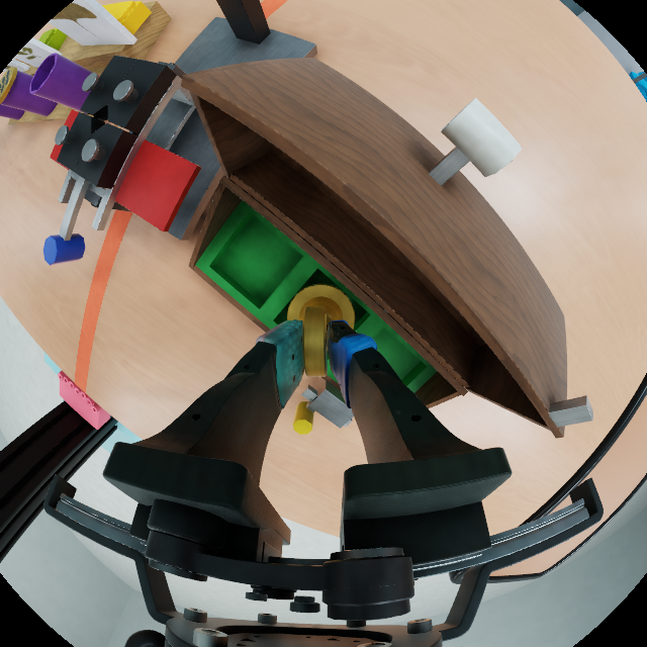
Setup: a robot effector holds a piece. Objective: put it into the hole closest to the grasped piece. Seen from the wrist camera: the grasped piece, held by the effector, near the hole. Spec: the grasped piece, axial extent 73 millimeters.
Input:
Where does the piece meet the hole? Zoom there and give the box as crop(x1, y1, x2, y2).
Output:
crop(210, 240, 400, 430)
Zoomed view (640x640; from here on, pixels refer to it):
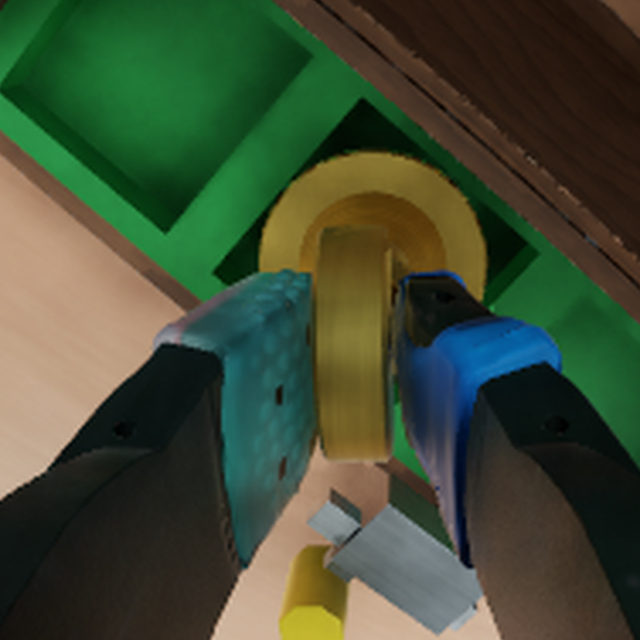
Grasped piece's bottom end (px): (373, 259)
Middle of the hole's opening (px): (374, 263)
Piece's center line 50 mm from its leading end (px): (360, 325)
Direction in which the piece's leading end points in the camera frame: [0.03, -0.19, 0.98]
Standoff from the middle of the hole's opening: 2.0 mm
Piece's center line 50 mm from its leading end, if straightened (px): (357, 357)
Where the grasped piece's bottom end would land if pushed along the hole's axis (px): (374, 256)
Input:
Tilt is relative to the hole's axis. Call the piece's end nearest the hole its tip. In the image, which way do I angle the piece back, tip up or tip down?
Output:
Tip up
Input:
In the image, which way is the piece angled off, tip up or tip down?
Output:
Tip down
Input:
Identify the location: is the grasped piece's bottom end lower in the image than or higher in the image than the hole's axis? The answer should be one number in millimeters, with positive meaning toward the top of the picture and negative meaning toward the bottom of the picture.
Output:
1.2
